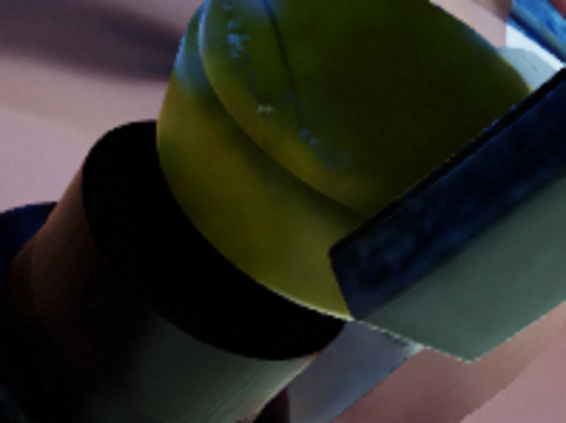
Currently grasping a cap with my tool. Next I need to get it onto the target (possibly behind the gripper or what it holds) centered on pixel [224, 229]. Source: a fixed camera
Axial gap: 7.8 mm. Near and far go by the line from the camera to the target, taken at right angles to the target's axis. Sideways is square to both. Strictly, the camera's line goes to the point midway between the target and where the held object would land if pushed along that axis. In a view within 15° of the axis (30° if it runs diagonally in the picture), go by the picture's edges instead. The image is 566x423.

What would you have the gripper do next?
Swing the cap's upper end 7.6° right and 8.7° to the far side, pivoting on its lower end. Move the cap 0.0051 m left and 0.0103 m to the near side. Then push it straight on.
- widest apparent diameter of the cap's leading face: 369 px
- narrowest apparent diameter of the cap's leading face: 228 px
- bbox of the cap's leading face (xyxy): [155, 53, 495, 324]
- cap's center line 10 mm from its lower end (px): (376, 102)
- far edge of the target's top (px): (278, 170)
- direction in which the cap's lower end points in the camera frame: [-0.32, 0.80, 0.51]
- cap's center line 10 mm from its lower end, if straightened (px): (390, 104)
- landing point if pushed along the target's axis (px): (296, 217)
